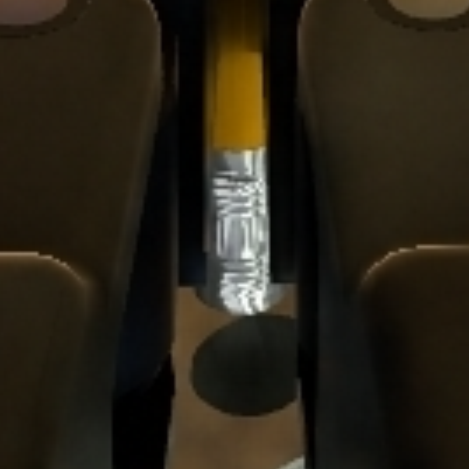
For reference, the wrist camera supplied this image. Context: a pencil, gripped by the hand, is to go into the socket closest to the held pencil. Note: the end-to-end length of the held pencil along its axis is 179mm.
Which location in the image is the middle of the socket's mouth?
(255, 362)
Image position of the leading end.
(240, 287)
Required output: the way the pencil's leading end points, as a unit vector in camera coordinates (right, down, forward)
[-0.03, 0.87, 0.49]
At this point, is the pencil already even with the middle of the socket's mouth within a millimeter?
No
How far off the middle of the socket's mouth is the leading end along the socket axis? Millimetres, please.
4.8 mm
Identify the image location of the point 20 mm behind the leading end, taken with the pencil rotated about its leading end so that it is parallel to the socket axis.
(190, 99)
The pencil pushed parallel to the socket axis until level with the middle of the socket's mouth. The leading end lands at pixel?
(251, 327)
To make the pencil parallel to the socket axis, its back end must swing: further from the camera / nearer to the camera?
Nearer
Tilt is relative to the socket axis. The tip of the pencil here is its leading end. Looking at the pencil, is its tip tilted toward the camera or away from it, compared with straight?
toward
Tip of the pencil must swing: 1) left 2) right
2
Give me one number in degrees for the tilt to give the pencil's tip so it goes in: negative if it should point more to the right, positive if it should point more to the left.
-11°
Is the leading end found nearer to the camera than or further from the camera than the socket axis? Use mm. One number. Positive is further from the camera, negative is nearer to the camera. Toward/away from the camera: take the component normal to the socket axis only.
3.8
